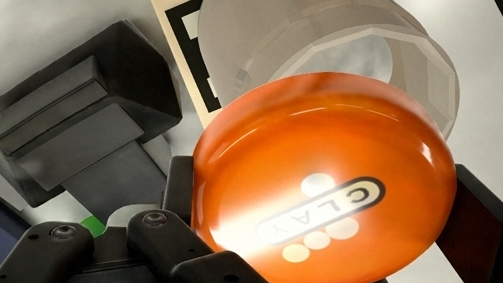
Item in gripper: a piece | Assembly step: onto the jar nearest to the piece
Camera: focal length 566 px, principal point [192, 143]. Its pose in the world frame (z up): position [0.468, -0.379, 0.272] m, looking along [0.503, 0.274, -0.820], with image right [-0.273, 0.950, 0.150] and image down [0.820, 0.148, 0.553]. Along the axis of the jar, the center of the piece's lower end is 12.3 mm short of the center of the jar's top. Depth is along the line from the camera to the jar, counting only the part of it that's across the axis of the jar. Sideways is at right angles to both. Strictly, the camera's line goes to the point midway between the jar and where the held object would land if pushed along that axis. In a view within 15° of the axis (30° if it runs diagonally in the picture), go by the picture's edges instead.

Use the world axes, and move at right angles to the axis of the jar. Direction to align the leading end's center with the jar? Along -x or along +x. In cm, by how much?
1.18 cm -x

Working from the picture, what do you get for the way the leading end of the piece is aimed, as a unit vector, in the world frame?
[-0.12, 0.18, -0.98]
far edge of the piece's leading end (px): [362, 252]
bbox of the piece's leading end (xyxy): [189, 70, 445, 261]

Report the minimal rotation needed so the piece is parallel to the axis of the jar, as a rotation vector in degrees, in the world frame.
[-10, -7, 0]
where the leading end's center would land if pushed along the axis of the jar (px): [301, 154]

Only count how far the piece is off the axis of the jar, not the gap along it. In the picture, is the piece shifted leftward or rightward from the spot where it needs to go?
It's shifted leftward.

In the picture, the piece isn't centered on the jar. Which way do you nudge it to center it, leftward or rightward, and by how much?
Rightward, 17.6 mm

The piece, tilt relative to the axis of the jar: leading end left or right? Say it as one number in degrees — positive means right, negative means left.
12

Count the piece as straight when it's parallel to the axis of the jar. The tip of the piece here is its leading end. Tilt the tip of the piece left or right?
Left
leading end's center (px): [314, 178]
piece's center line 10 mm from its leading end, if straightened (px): [325, 200]
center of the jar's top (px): [354, 129]
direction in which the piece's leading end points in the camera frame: [0.05, -0.61, 0.79]
